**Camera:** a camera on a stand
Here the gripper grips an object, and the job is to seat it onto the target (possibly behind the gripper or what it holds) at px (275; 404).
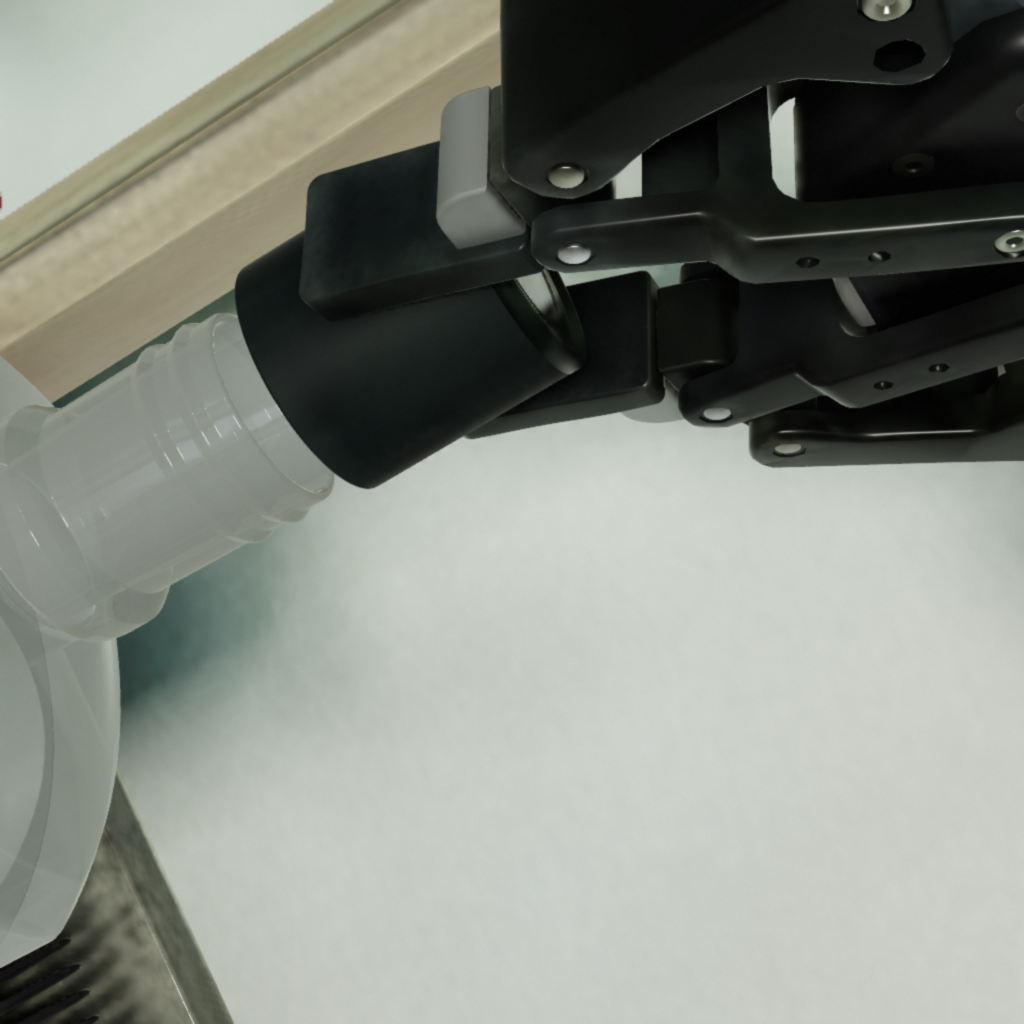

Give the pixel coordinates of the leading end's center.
(310, 378)
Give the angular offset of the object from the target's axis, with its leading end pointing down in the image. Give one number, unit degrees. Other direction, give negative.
0
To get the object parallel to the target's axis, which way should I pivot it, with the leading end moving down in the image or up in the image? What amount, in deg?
0 degrees
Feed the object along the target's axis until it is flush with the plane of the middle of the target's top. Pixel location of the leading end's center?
(278, 397)
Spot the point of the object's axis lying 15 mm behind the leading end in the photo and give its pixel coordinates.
(387, 333)
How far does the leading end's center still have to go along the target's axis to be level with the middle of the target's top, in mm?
6.3 mm
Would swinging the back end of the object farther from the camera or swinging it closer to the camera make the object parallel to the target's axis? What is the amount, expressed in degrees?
1 degree farther
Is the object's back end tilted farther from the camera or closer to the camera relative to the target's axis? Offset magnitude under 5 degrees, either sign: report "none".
none
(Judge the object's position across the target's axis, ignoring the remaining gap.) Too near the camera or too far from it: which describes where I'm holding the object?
Too far from it.
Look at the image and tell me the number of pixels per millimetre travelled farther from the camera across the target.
2.1
